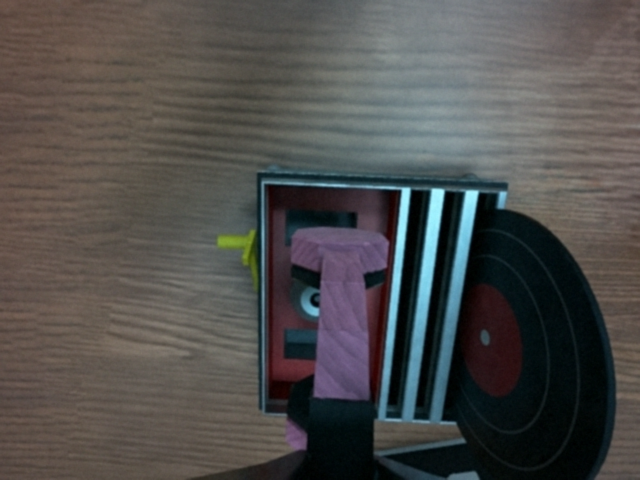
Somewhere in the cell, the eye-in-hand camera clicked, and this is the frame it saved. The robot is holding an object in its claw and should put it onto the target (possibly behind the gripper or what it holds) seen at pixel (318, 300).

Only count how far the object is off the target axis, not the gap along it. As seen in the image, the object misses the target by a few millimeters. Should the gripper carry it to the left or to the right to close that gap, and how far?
To the left, 10 mm
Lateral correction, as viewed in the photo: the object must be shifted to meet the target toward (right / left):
Left
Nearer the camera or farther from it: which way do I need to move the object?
Nearer the camera.
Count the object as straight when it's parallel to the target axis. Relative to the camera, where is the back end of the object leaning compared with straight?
Toward the camera
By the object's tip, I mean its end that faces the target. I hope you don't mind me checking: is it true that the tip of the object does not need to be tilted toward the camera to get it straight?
No
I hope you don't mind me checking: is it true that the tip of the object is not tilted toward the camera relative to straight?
Yes
